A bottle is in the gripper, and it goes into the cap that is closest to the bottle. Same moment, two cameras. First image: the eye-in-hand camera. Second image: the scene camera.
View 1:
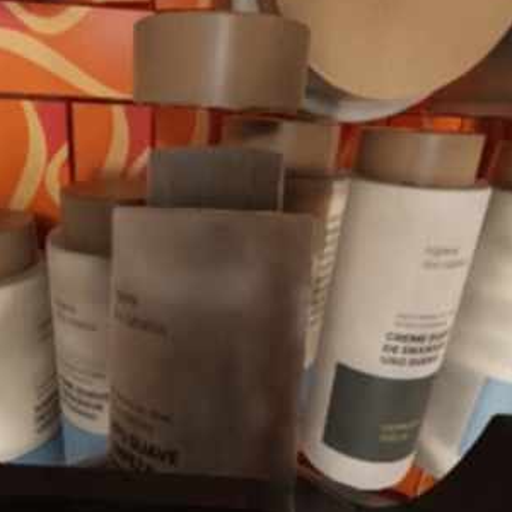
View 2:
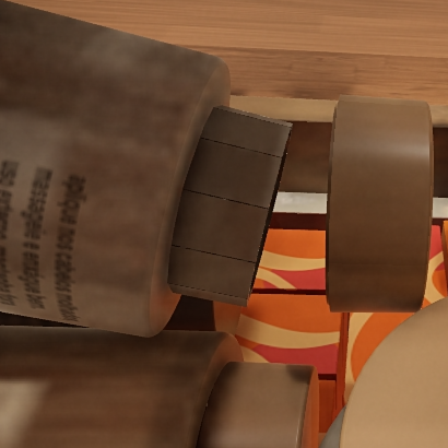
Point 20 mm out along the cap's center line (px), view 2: (237, 198)
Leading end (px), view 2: (271, 213)
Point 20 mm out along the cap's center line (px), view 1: (211, 181)
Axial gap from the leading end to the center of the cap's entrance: 13.0 mm

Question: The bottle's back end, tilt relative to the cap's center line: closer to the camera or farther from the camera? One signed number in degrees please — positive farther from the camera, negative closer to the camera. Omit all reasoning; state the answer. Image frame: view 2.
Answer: -7

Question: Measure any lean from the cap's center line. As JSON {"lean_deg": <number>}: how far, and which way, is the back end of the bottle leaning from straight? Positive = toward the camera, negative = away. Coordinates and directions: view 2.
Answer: {"lean_deg": 7}
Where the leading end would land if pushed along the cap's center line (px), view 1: (218, 108)

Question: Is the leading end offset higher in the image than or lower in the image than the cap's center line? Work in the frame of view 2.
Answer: Lower

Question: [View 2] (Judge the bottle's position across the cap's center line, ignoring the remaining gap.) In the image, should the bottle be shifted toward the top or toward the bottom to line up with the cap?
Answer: Toward the top
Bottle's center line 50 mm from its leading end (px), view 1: (207, 323)

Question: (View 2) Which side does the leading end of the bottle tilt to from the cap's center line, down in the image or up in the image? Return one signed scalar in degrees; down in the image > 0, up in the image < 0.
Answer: 11

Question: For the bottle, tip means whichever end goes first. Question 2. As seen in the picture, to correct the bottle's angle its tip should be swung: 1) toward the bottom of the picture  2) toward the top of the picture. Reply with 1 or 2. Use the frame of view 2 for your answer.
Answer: 2
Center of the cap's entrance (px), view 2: (333, 202)
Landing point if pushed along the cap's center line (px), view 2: (332, 216)
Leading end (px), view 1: (215, 155)
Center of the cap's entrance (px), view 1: (216, 108)
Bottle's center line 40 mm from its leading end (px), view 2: (70, 169)

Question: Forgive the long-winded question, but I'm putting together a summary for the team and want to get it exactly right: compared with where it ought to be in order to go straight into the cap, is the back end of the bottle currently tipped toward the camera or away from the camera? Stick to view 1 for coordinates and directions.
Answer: Toward

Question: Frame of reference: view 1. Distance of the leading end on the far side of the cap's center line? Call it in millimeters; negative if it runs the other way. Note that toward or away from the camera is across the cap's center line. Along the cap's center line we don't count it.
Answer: 2.9
